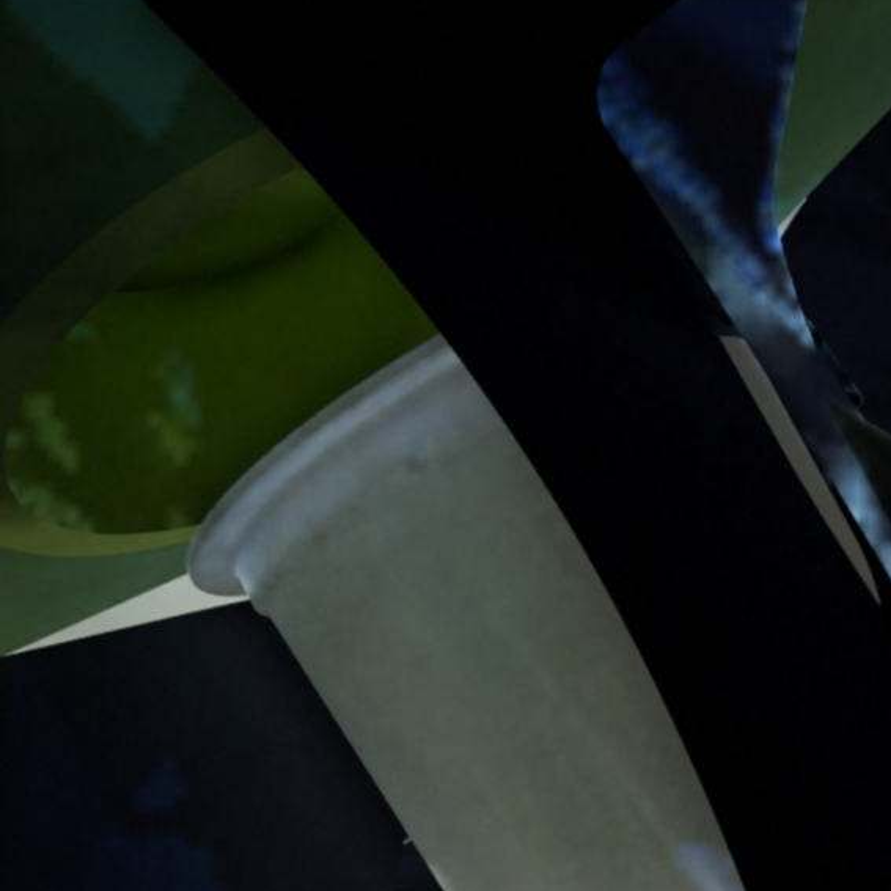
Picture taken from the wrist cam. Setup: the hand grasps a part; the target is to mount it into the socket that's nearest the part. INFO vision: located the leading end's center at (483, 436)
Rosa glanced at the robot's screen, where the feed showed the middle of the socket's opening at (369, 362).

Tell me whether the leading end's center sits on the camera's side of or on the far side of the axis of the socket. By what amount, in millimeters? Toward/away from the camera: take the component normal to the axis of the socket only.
Far side, 6 mm
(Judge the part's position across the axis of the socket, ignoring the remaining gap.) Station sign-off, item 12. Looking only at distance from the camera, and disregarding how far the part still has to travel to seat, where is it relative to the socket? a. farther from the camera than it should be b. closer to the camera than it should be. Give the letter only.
a
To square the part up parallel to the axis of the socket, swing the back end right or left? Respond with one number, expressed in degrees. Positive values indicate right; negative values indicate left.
0
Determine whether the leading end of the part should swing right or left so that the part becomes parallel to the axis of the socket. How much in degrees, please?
0°
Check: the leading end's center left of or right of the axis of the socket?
Right
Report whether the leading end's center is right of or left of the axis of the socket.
Right
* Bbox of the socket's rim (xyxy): [5, 100, 657, 533]
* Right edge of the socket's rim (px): (656, 196)
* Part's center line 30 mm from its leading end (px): (673, 762)
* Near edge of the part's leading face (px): (440, 330)
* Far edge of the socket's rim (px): (423, 435)
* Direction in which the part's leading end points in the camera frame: [-0.49, -0.85, 0.16]
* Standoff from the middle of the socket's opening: 8 mm
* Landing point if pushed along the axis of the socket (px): (435, 355)
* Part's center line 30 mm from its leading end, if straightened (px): (675, 760)
